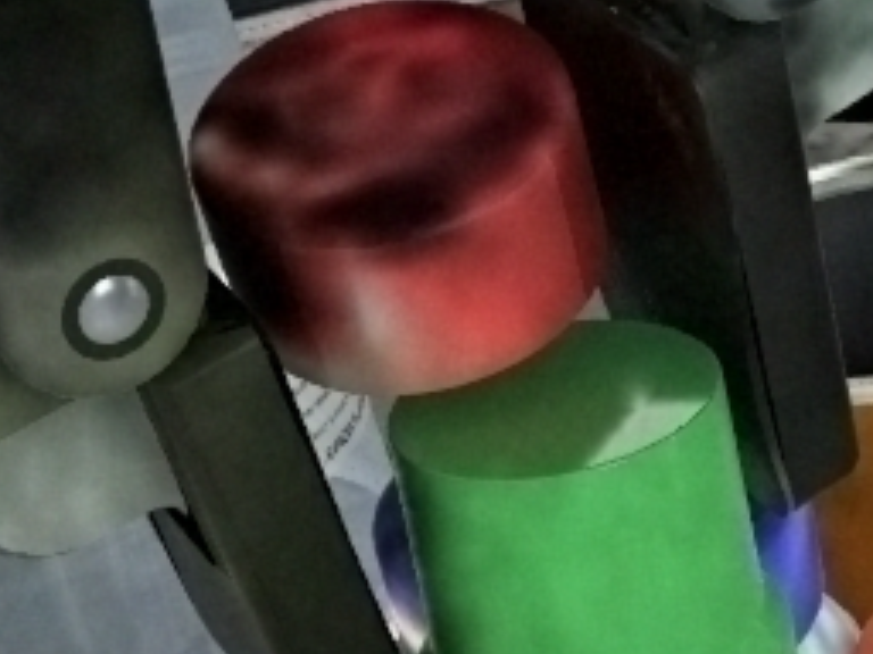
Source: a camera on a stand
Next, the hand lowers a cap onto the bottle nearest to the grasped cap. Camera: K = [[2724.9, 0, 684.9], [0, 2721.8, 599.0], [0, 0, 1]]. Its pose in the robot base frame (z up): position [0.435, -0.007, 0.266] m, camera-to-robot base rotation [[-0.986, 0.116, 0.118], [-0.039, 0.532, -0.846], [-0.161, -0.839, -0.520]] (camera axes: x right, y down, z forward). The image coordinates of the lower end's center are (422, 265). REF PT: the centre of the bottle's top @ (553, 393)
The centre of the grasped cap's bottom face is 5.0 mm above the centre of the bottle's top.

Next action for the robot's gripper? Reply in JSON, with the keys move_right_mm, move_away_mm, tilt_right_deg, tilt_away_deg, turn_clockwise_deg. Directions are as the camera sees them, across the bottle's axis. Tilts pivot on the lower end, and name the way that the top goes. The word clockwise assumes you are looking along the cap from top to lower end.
{"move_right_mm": 6.4, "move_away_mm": -12.2, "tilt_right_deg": 1, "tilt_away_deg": 17, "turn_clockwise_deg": 0}
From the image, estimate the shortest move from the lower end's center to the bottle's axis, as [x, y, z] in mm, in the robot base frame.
[-8.6, 10.7, 0.0]
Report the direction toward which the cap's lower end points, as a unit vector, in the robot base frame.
[0.04, -0.29, -0.96]
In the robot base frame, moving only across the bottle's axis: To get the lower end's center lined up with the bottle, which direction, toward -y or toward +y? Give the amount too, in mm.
10.7 mm +y
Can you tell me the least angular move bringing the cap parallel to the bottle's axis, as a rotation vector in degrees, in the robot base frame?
[17, 2, 0]
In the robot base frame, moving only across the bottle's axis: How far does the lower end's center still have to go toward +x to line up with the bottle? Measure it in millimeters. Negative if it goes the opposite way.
-8.6
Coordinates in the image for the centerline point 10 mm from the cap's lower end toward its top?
(390, 146)
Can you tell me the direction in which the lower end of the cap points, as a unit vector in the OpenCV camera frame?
[0.13, 0.65, 0.74]
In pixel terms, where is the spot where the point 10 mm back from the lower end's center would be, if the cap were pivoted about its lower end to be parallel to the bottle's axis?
(389, 123)
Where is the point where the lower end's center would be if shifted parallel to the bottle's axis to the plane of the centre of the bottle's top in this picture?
(438, 334)
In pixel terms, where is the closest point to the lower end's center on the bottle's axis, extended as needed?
(538, 322)
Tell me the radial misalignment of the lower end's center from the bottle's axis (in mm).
13.7
